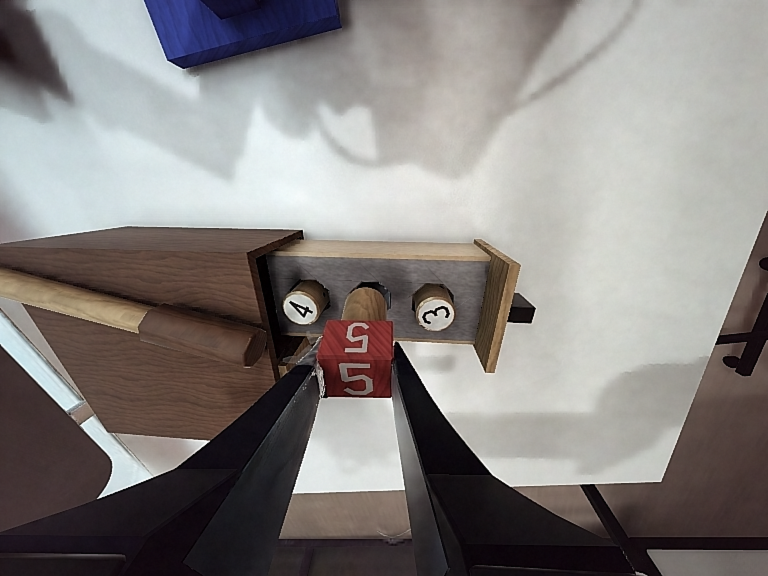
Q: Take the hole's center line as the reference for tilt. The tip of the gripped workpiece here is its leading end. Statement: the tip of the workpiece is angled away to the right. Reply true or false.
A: false
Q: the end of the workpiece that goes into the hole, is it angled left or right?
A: left
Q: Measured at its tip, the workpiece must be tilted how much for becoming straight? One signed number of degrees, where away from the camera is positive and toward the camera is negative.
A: +12°
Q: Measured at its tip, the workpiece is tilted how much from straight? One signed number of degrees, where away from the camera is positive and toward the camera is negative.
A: -12°
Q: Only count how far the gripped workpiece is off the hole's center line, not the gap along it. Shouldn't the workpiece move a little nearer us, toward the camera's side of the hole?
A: No
